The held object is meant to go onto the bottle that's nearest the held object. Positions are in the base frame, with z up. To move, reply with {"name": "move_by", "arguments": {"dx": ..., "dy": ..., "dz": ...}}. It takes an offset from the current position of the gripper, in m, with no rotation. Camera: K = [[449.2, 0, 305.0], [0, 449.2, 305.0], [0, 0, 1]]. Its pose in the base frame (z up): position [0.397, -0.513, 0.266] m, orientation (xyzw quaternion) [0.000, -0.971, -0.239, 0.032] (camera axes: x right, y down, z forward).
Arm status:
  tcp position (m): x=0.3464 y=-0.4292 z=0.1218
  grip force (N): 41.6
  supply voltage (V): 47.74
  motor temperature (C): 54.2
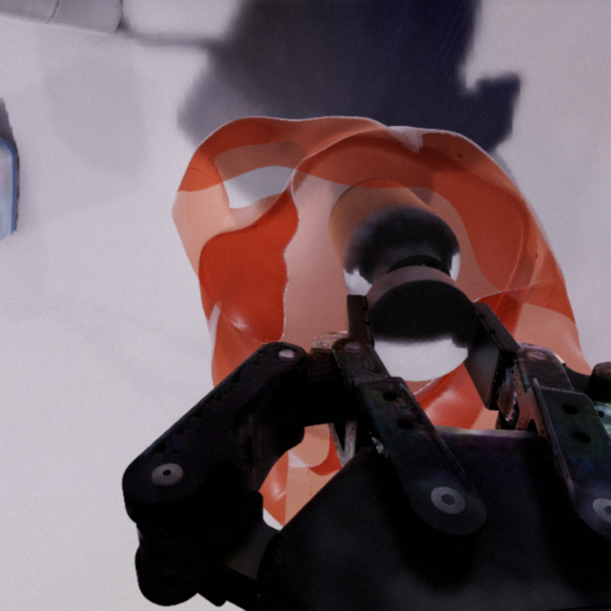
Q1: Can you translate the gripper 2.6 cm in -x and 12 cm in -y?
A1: {"name": "move_by", "arguments": {"dx": -0.0260, "dy": -0.1200, "dz": 0.0000}}
